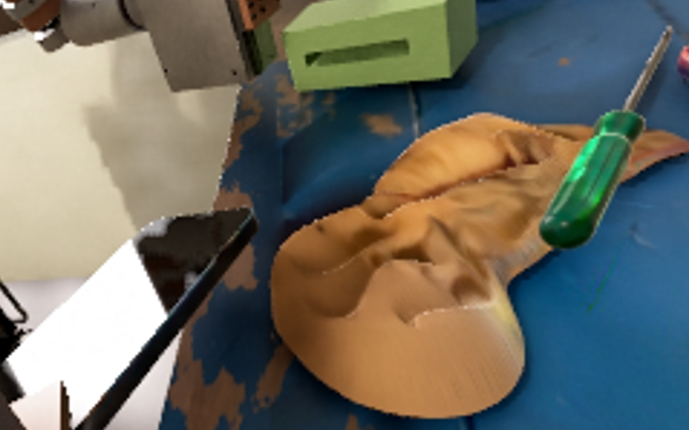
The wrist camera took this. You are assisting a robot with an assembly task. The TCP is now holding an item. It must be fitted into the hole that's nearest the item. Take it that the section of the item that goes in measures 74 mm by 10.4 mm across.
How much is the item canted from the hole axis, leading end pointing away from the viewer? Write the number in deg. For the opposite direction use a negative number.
15
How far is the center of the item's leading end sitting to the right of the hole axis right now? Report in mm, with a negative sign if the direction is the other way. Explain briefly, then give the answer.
Leading end at [204, 220], hole at [353, 54]
Gap along the axis ≈ 179.3 mm
Pushed straight in, it lands at [353, 54]
Its miss has a component of 0.4 px to the right
Scale that way ≈ 1.44 px/mm
Offset = 0.4 / 1.44 = 0.3 mm
Answer: 0.3
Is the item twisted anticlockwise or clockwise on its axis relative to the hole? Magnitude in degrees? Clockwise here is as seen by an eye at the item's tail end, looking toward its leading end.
6 degrees anticlockwise
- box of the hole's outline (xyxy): [303, 38, 410, 68]
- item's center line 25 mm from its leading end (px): [182, 244]
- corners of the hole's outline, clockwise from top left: [303, 54], [407, 38], [410, 55], [307, 68]
